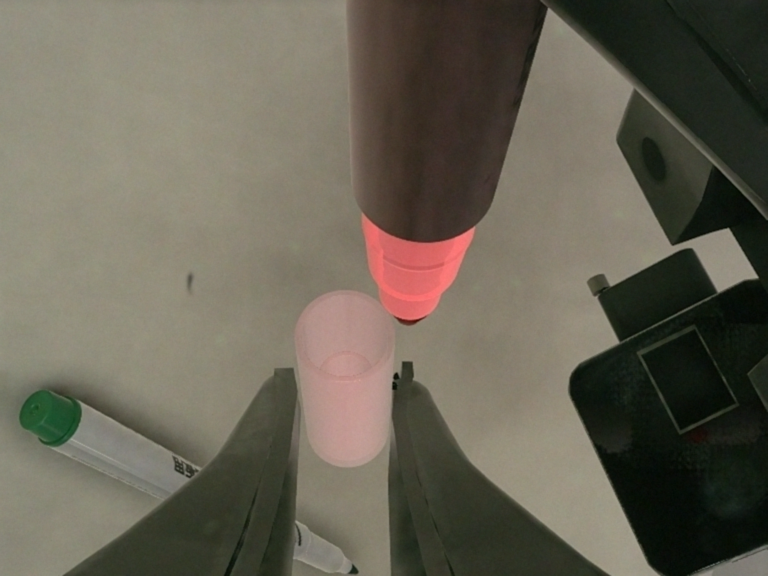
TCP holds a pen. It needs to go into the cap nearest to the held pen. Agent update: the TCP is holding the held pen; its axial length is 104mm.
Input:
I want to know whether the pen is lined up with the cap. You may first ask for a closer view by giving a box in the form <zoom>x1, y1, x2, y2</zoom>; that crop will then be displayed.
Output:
<zoom>220, 110, 670, 560</zoom>
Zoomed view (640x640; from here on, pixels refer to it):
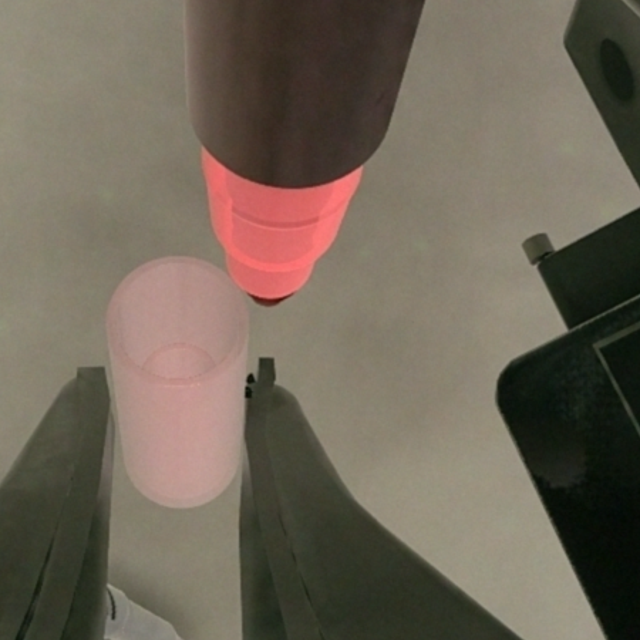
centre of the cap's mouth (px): [177, 320]
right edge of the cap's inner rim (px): [239, 322]
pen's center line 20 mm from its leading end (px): [287, 158]
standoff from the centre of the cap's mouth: 18.5 mm
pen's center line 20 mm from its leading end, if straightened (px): [286, 160]
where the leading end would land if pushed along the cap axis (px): [258, 380]
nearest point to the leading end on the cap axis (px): [174, 225]
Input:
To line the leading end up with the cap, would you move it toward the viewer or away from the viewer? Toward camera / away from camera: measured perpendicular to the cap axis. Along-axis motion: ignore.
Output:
away
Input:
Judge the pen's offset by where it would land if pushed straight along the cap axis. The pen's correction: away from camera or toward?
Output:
Away from the camera.
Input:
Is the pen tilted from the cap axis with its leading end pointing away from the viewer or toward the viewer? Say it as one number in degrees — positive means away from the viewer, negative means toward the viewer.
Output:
0
